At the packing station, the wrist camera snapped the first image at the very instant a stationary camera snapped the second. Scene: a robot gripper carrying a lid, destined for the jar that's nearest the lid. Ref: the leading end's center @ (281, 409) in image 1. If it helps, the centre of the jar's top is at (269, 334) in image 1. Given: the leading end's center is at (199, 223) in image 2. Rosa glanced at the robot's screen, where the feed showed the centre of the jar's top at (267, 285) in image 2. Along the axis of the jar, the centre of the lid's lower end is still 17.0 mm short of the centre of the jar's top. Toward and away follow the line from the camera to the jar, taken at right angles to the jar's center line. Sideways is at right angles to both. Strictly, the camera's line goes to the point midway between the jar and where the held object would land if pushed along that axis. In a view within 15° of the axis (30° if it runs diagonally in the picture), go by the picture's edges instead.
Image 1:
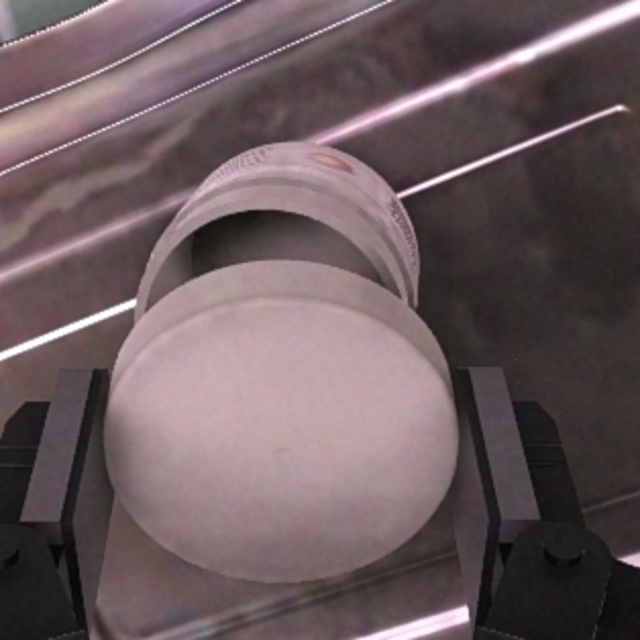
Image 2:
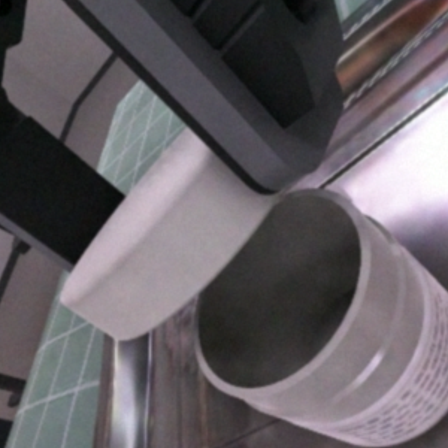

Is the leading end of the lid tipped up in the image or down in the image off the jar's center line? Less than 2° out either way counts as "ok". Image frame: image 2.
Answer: down
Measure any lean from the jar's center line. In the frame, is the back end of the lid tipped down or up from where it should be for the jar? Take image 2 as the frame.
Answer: up
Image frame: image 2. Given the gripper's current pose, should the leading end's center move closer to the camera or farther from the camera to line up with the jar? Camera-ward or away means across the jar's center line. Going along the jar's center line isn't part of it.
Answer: closer
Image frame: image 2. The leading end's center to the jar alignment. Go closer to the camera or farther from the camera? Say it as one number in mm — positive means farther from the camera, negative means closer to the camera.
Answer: -7
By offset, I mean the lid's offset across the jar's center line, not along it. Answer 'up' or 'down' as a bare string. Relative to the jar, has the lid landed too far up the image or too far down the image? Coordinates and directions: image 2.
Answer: up
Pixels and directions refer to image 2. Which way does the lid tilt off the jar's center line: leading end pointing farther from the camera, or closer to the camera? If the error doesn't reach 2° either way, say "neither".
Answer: closer
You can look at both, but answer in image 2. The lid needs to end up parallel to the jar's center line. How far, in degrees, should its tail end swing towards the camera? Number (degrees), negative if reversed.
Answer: 12.9
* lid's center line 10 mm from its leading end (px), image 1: (281, 448)
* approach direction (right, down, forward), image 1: [0.10, -0.40, 0.91]
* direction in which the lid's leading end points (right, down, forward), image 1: [-0.01, -0.60, 0.80]
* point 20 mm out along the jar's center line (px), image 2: (193, 238)
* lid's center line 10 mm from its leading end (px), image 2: (158, 188)
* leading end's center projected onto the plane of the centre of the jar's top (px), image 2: (257, 262)
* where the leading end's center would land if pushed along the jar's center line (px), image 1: (293, 371)
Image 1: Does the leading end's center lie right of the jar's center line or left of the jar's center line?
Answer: right
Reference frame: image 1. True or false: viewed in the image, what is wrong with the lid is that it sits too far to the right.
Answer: True
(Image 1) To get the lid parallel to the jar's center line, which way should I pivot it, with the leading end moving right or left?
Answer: right
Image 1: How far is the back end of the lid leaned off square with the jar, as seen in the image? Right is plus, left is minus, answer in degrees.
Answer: 10.2°
